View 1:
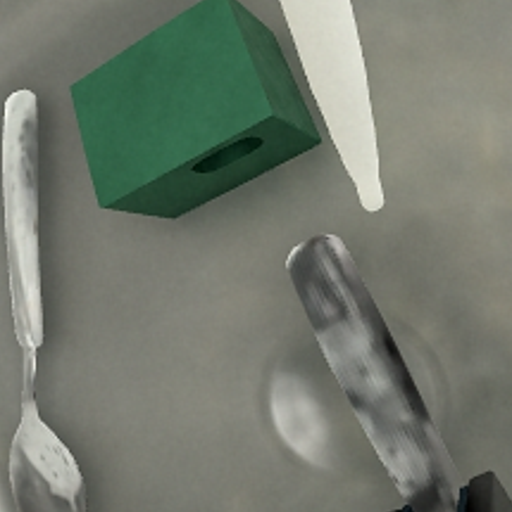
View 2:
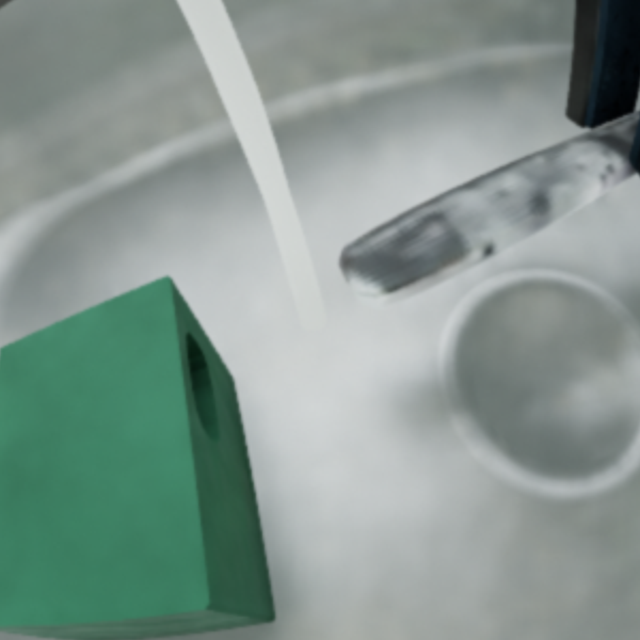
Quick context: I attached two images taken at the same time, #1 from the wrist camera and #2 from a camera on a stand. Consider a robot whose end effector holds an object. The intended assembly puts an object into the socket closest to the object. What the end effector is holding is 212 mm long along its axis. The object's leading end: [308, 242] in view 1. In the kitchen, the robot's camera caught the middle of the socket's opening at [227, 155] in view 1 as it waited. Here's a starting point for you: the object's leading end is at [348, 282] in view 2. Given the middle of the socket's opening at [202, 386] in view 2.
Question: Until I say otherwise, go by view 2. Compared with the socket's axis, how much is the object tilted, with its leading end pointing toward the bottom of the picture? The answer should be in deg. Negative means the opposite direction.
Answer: 7

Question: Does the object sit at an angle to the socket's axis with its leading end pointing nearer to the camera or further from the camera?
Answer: Further

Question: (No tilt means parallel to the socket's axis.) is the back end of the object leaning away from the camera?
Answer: no

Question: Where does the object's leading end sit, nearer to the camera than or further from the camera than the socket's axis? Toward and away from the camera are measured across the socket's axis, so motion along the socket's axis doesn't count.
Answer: Further

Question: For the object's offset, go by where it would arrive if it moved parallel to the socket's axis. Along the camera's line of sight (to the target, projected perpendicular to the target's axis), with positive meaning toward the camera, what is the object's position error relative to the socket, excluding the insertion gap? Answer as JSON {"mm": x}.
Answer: {"mm": -7.6}
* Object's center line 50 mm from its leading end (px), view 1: [397, 423]
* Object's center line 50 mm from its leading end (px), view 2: [552, 181]
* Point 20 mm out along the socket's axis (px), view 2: [312, 349]
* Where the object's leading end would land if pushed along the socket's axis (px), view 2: [195, 336]
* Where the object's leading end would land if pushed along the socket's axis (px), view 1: [264, 136]

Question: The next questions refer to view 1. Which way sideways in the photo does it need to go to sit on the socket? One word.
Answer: left
